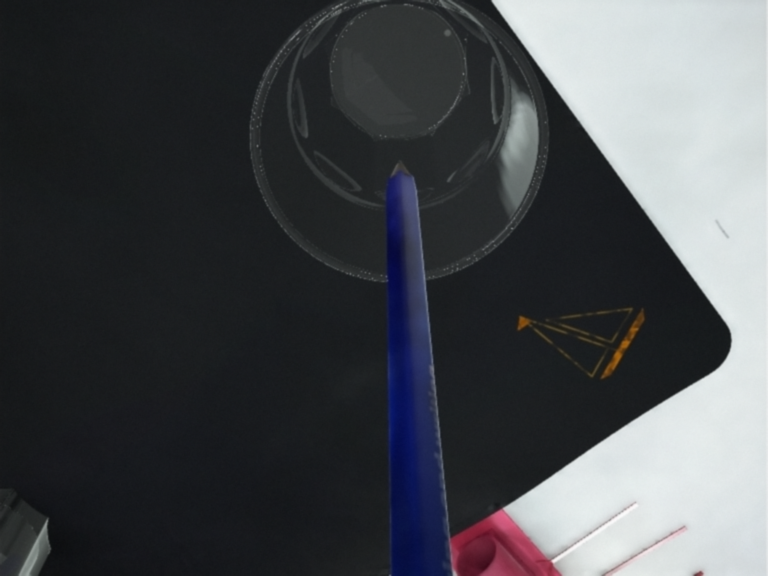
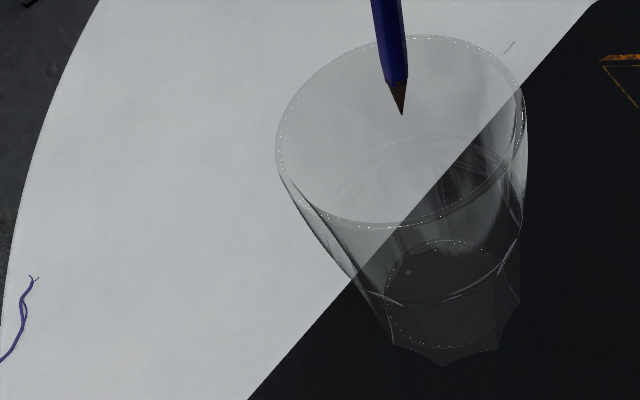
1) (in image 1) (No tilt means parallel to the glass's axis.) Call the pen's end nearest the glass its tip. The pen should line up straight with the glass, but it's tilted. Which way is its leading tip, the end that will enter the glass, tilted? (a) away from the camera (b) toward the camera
b

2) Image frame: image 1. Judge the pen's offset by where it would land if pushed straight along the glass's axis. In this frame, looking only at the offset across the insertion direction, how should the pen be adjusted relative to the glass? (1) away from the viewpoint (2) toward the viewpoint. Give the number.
2

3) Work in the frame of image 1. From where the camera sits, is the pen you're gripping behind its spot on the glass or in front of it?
Behind
